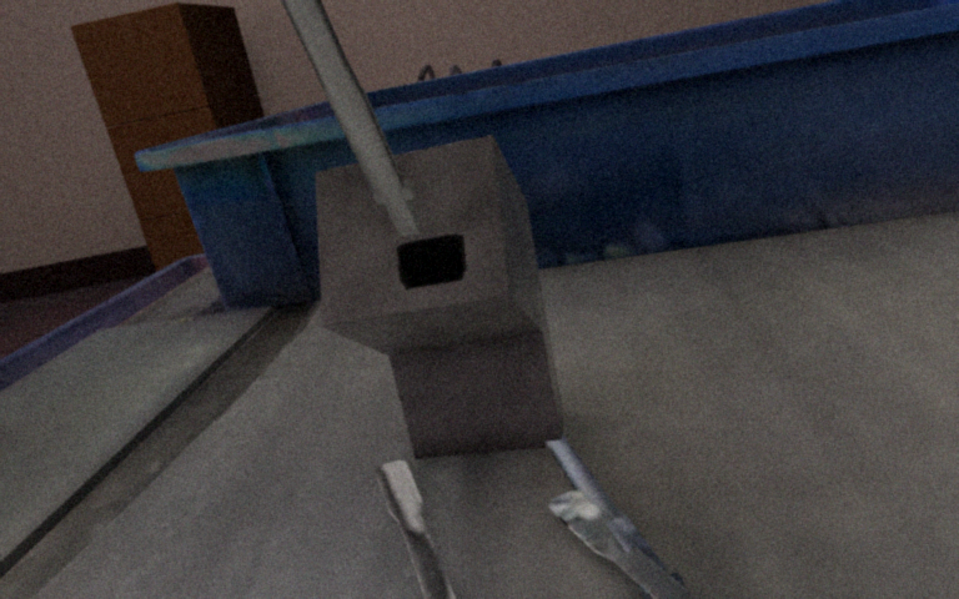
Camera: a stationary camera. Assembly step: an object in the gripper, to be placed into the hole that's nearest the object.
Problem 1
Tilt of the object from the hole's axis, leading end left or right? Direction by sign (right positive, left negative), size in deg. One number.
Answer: 1

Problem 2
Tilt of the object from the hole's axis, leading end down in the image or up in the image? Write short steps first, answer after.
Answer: Leading end at (410, 229)
30 mm back along its center line: (351, 101)
If it were straight, that would be at (343, 165)
The difference has a component of 72.2 px up in the image
At about 6.03 px/mm, that's 72.2 / 6.03 = 12.0 mm
Its tail end leans asin(12.0 / 30) = 24° that way, so its leading end points down in the image
=> Down

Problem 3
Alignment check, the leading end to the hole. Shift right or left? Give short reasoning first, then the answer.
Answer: Leading end at (410, 229), hole at (431, 261)
Gap along the axis ≈ 2.9 mm
Pushed straight in, it lands at (415, 234)
Its miss has a component of 16.8 px left
Scale that way ≈ 5.04 px/mm
Offset = 16.8 / 5.04 = 3.3 mm
=> Right

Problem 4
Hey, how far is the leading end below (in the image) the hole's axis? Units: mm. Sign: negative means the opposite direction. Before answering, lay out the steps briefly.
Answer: Leading end at (410, 229), hole at (431, 261)
Gap along the axis ≈ 2.9 mm
Pushed straight in, it lands at (415, 234)
Its miss has a component of 28.1 px up in the image
Scale that way ≈ 5.04 px/mm
Offset = 28.1 / 5.04 = 5.6 mm
=> -5.6

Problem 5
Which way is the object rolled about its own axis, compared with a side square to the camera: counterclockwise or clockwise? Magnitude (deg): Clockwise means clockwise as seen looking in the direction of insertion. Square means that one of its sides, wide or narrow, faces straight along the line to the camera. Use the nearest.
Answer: 23 degrees clockwise

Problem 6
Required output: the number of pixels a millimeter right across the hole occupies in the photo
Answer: 5.1

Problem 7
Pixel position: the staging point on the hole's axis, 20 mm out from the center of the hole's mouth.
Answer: (393, 227)
